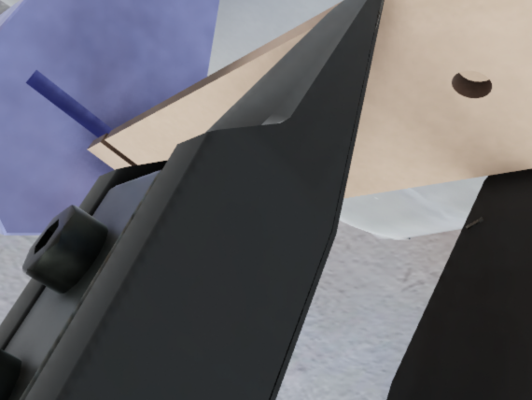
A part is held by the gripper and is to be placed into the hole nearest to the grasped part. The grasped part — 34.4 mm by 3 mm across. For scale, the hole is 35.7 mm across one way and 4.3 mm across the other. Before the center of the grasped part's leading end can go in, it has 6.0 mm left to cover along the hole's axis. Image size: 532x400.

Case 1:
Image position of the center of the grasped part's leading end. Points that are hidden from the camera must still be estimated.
(142, 183)

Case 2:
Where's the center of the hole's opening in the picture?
(88, 120)

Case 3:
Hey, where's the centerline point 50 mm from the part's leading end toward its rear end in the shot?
(247, 150)

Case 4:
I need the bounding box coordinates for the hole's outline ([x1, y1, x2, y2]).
[25, 69, 142, 165]

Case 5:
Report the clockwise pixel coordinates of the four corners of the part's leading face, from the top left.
(93, 140), (192, 214), (187, 223), (86, 149)

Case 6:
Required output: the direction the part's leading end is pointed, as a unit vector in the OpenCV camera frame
[-0.61, 0.19, 0.77]

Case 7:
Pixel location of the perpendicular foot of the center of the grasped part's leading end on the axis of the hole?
(97, 119)

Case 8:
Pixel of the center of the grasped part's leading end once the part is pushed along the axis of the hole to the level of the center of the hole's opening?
(132, 183)

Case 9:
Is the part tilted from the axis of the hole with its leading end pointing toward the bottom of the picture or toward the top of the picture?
Down

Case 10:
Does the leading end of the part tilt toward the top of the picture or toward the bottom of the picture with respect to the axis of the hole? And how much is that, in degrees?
Down, 9°

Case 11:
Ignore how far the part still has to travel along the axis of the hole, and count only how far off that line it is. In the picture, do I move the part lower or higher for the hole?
Move it higher in the picture.

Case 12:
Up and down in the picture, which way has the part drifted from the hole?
Down

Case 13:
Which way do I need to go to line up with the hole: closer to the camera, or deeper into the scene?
Closer to the camera.

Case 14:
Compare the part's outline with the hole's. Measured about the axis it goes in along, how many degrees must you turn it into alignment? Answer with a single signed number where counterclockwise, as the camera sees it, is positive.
+3 degrees

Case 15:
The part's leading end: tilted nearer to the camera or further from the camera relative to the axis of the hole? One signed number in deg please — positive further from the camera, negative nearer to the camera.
3

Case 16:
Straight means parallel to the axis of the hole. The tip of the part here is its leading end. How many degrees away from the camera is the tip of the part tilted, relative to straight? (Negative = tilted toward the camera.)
3°
